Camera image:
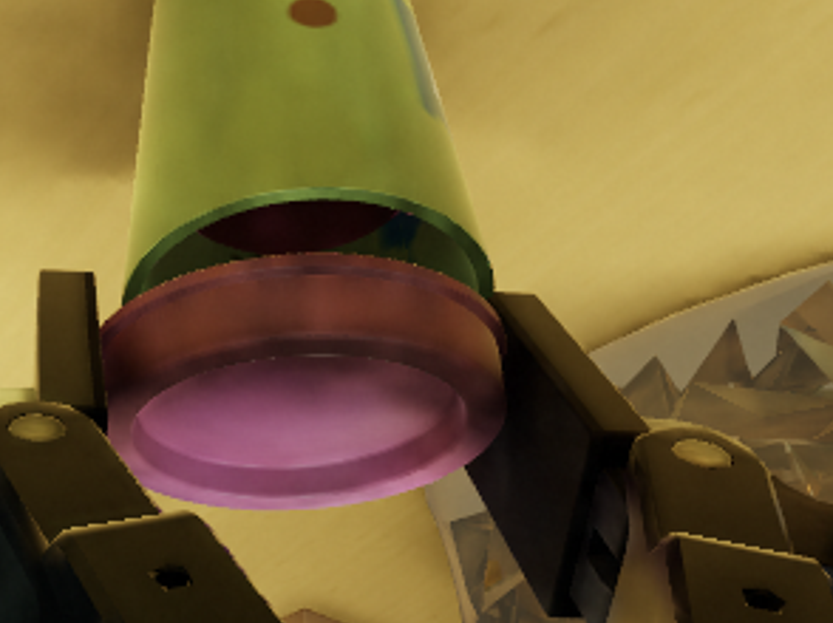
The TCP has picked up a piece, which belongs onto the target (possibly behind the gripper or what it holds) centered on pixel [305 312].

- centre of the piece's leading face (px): (290, 363)
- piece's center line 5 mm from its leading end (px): (293, 401)
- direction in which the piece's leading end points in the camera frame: [0.00, -0.87, 0.50]
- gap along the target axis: 8 mm
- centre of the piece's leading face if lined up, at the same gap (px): (309, 363)
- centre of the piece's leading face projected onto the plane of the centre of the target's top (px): (286, 312)
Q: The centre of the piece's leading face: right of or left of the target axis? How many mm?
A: left, 2 mm
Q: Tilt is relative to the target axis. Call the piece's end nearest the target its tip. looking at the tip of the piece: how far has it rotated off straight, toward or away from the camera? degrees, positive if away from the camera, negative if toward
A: -7°
